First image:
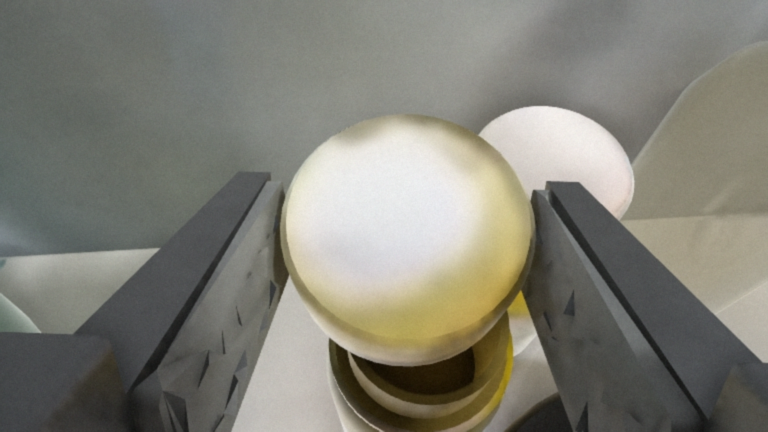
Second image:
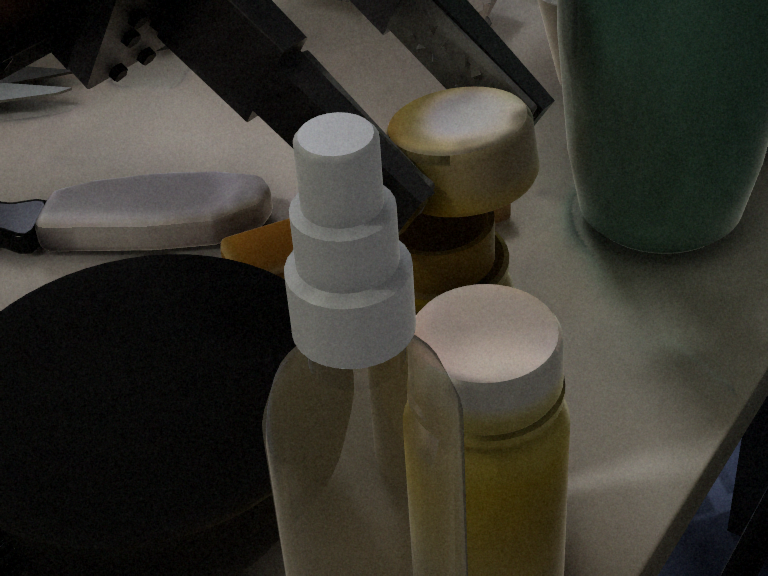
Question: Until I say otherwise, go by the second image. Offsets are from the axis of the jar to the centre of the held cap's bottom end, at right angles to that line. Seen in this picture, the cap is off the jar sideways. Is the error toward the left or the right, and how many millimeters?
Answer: Toward the right, 7.0 mm

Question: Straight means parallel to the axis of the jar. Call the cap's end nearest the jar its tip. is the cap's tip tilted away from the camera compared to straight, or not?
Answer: no

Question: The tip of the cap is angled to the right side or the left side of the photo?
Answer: It is angled to the right side.

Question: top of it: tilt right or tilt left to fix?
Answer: right
